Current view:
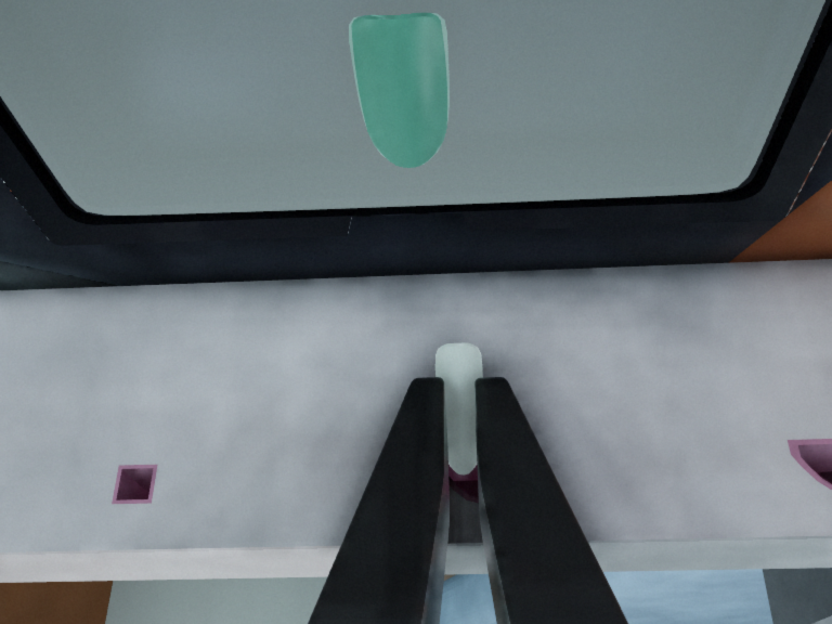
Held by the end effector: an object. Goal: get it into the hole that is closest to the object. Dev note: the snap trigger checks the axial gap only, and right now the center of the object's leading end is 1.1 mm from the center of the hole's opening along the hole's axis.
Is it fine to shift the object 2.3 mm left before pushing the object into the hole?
Not yet. That move goes the wrong way. Tilt the object's tail end 25° closer to the camera, pivoting on its leading end. Move the object 2.3 mm right. Then guide it straight in.
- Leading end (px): x=463, y=472
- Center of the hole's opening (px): x=480, y=475
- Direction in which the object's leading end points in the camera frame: [0.06, 0.82, 0.57]
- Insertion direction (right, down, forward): [0.07, 0.51, 0.86]
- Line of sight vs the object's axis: 44°
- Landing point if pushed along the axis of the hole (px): x=463, y=475
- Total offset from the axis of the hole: 2.3 mm
